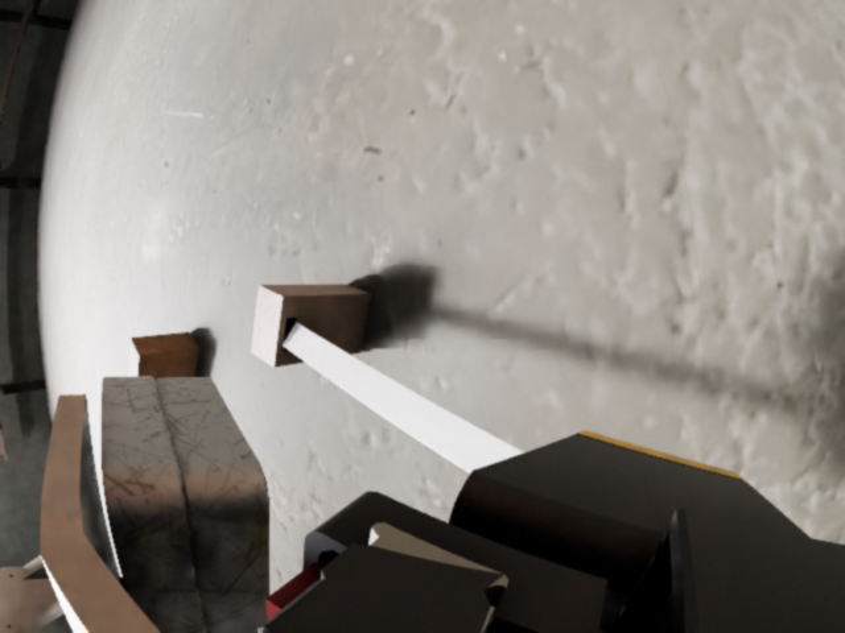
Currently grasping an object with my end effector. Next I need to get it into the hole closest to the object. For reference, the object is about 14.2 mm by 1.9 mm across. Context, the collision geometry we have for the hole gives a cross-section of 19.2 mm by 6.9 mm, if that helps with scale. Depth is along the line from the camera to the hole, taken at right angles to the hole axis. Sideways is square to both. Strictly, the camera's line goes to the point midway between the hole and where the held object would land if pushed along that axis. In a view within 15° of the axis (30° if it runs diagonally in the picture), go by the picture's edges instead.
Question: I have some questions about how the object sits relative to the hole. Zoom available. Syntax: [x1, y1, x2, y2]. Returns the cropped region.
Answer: [240, 270, 380, 410]
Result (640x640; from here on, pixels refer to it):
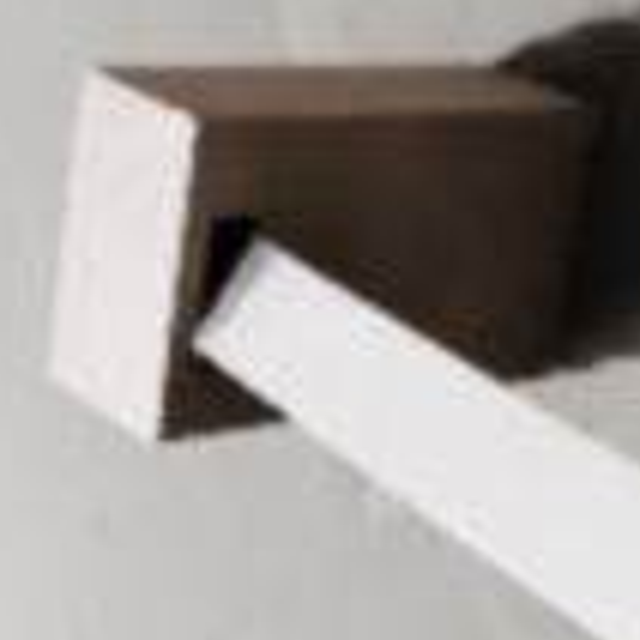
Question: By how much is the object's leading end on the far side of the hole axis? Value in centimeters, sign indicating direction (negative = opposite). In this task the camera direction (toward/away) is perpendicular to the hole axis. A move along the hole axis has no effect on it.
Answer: -0.04
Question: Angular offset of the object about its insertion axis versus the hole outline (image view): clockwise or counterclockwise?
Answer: clockwise
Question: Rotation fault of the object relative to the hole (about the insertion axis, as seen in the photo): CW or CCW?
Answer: CW
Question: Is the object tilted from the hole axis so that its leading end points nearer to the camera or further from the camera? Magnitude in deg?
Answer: Further, 10°
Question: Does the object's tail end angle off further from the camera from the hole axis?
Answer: No
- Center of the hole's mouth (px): (225, 296)
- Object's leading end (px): (230, 293)
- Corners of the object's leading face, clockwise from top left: (256, 235), (268, 243), (204, 351), (192, 344)
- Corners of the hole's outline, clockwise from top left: (211, 217), (260, 213), (238, 373), (191, 379)
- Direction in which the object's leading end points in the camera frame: [-0.68, -0.27, 0.68]
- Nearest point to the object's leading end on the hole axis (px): (229, 299)
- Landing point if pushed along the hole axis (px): (225, 290)
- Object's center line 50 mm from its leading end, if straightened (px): (540, 459)
